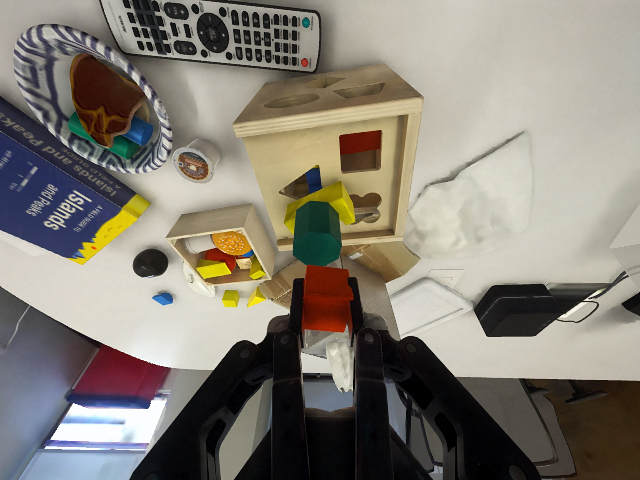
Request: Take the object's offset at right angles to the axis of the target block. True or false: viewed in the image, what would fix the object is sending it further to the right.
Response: False
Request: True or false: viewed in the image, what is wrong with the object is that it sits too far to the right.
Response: True
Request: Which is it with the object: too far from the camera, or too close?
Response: Too far from the camera, 2.3 mm.
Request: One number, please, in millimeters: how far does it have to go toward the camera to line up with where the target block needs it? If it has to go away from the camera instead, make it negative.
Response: +2.3 mm
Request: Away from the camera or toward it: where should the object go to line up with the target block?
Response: Toward it
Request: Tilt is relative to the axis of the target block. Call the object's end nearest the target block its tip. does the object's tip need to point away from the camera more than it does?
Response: no
